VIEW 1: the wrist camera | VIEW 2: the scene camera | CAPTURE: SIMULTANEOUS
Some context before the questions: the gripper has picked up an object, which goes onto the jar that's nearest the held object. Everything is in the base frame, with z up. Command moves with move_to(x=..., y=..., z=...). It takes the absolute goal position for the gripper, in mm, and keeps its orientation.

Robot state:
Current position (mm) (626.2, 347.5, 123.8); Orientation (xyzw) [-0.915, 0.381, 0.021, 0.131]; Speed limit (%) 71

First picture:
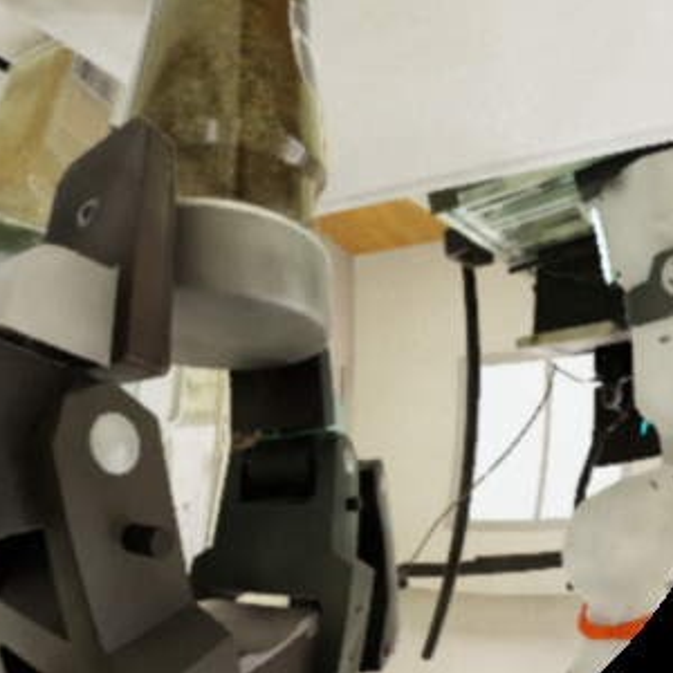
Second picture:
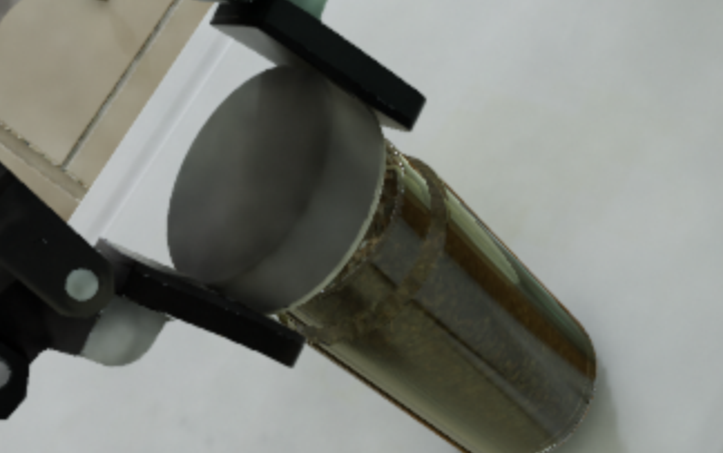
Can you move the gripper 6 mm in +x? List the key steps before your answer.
Now at (626.2, 347.5, 123.8)
Move by (6.0, 0.0, 0.0)
x: 626.2 + 6.0 = 632.2
y: 347.5 + 0.0 = 347.5
z: 123.8 + 0.0 = 123.8
Final answer: move_to(x=632.2, y=347.5, z=123.8)
